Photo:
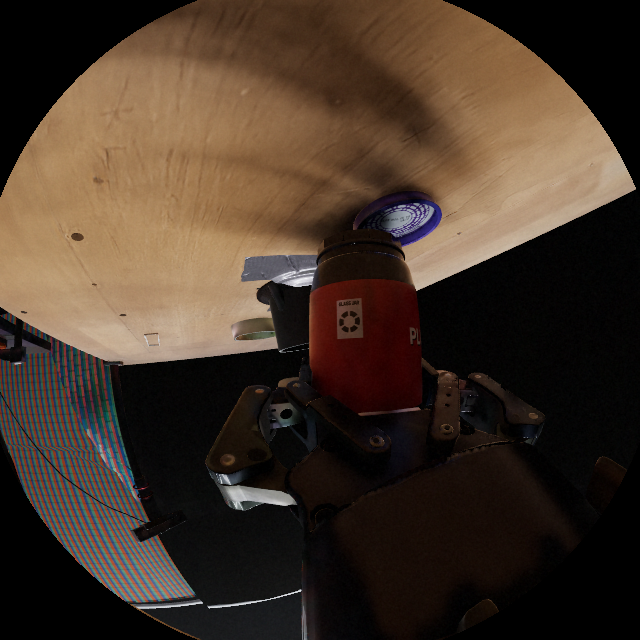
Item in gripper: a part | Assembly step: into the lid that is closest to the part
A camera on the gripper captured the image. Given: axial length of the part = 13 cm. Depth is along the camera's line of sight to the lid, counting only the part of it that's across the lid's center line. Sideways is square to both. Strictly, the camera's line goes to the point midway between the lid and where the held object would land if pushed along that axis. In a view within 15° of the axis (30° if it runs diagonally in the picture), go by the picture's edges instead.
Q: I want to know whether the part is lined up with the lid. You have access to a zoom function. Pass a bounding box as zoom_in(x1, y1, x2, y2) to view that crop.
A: zoom_in(150, 80, 500, 430)
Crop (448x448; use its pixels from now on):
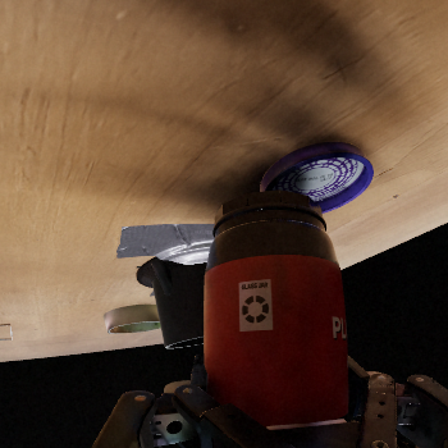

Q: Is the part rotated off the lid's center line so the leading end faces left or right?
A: Right

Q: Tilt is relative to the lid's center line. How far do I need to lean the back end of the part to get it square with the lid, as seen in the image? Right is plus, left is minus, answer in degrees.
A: 11°
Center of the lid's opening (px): (319, 189)
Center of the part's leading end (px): (268, 216)
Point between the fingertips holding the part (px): (267, 364)
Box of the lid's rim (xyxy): [268, 158, 368, 214]
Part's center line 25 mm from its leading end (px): (271, 258)
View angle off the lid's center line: 63 degrees
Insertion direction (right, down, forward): [-0.20, -0.96, 0.18]
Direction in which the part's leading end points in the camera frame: [-0.01, -0.99, 0.17]
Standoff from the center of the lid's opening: 7.0 mm
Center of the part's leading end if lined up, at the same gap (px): (323, 200)
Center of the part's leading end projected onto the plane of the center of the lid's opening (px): (265, 205)
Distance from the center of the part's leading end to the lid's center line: 32.3 mm
